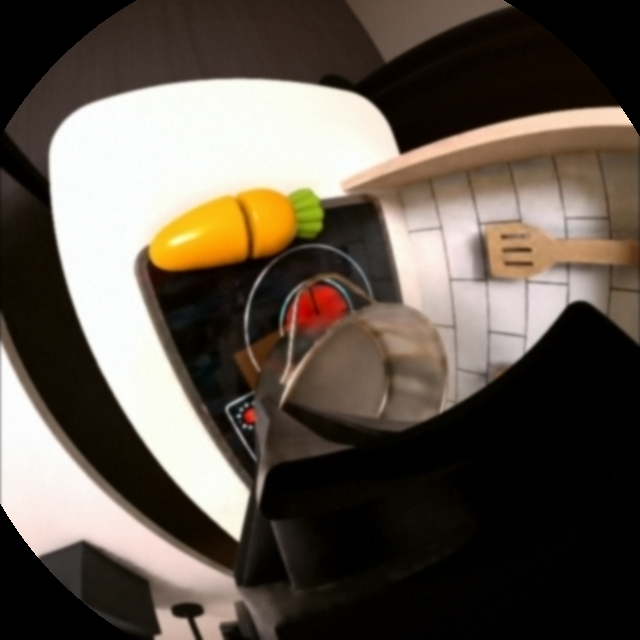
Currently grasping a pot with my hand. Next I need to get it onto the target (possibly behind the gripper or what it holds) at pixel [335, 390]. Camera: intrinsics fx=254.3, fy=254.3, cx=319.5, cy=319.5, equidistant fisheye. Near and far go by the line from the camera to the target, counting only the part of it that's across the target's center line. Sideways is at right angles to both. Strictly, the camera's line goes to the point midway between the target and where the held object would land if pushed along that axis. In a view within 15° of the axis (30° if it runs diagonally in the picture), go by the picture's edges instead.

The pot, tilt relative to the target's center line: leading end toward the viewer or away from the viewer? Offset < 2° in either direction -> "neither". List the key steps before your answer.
If it were straight, the pot would be seen about 43° from end-on
It's seen about 38° from end-on
Its tail end leans 43 - 38 = 5° toward the viewer, so its leading end points away from the viewer
=> away
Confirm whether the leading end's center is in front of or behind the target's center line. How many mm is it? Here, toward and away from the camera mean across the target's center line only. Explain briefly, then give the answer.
Leading end at [330, 392], target at [335, 390]
Gap along the axis ≈ 18.2 mm
Pushed straight on, it lands at [316, 384]
Its miss has a component of 19.6 px toward the viewer
Scale that way ≈ 1.0 px/mm
Offset = 19.6 / 1.0 = 19.6 mm
=> in front, 19.6 mm
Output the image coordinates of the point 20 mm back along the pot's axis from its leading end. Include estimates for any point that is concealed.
[348, 401]
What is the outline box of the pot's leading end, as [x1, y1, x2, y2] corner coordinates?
[254, 314, 387, 459]
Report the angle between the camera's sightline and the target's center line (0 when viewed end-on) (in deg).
43°
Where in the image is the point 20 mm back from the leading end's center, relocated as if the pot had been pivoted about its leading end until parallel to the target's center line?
[350, 402]
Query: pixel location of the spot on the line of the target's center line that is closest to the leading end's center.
[350, 398]
